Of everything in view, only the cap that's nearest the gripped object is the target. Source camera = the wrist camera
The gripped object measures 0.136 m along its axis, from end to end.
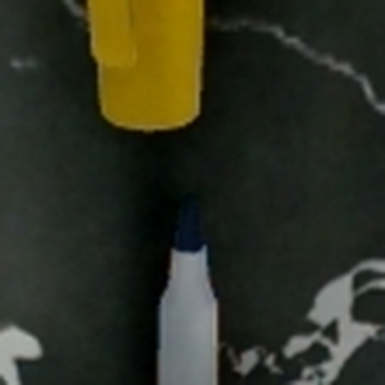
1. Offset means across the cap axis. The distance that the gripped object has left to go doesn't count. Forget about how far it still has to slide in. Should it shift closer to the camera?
Yes
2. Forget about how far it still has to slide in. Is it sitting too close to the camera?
No
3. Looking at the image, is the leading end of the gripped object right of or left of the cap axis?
Right
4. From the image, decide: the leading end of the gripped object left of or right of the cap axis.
Right
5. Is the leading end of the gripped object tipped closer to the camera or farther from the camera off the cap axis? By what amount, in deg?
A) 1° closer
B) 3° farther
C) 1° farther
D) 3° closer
B
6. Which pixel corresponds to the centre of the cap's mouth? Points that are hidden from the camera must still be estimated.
x=150, y=109
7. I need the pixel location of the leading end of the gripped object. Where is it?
x=190, y=192
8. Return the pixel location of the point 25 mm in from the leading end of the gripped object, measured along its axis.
x=188, y=355
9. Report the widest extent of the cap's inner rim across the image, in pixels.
84 px
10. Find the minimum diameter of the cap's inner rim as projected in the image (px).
35 px
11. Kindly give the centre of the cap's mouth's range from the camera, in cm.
9.7 cm
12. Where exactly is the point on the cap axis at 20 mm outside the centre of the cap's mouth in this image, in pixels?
x=154, y=264
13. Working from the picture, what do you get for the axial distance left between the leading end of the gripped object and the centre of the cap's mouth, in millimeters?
12.3 mm
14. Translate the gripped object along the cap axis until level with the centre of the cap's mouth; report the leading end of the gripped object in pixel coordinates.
x=191, y=94
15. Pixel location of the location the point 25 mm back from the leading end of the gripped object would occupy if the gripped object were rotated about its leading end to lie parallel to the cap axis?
x=188, y=349
